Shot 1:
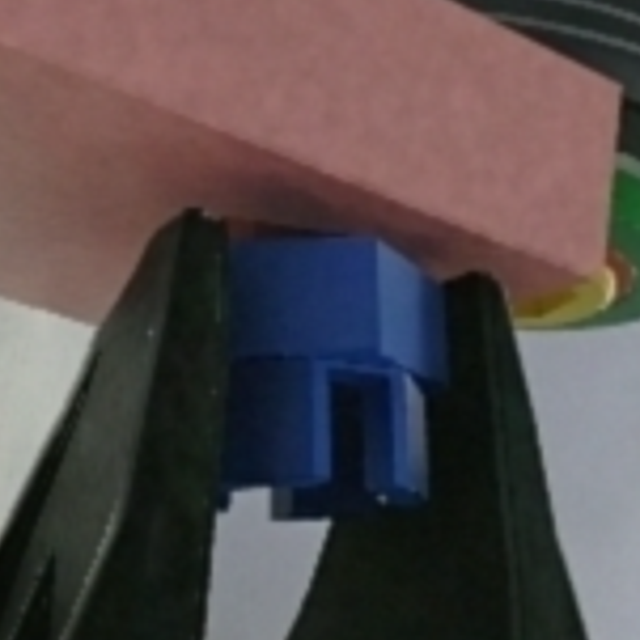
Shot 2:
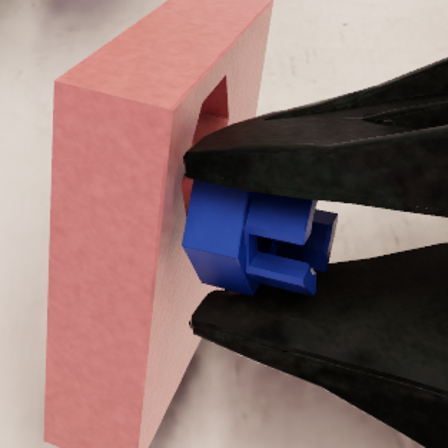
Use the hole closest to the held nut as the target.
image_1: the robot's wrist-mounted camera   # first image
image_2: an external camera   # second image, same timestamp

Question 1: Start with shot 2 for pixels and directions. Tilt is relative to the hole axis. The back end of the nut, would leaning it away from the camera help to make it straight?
Yes

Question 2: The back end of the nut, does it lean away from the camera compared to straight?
No

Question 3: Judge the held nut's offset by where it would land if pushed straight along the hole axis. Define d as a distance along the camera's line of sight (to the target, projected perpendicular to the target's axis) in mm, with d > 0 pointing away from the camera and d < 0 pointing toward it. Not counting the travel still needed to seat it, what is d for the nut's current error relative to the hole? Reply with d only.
-6.6

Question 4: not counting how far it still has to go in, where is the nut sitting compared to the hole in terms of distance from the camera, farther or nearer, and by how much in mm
nearer, 6.6 mm

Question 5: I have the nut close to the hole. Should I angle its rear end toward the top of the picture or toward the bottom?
Bottom

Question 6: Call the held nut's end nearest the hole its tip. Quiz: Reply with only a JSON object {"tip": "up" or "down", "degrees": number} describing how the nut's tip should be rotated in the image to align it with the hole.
{"tip": "up", "degrees": 4.2}

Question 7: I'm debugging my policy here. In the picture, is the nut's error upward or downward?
Downward

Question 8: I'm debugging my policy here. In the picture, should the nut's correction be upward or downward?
Upward
